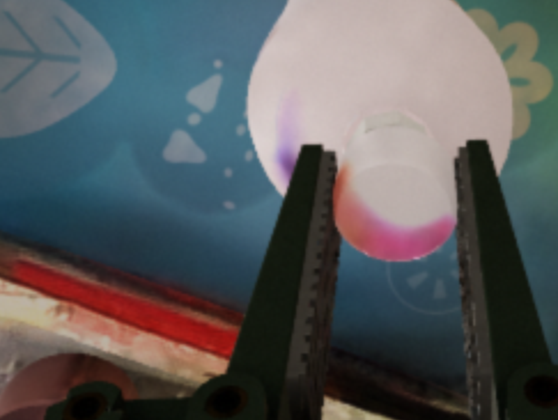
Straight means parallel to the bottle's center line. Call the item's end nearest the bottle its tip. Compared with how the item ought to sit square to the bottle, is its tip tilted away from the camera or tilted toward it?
Toward it
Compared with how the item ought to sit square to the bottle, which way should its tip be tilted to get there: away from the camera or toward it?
Away from the camera
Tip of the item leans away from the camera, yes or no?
No
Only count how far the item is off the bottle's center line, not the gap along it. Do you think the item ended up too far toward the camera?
Yes
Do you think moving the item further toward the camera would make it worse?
Yes
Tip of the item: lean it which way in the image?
Left
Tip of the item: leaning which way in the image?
Right
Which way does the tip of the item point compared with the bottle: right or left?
Right
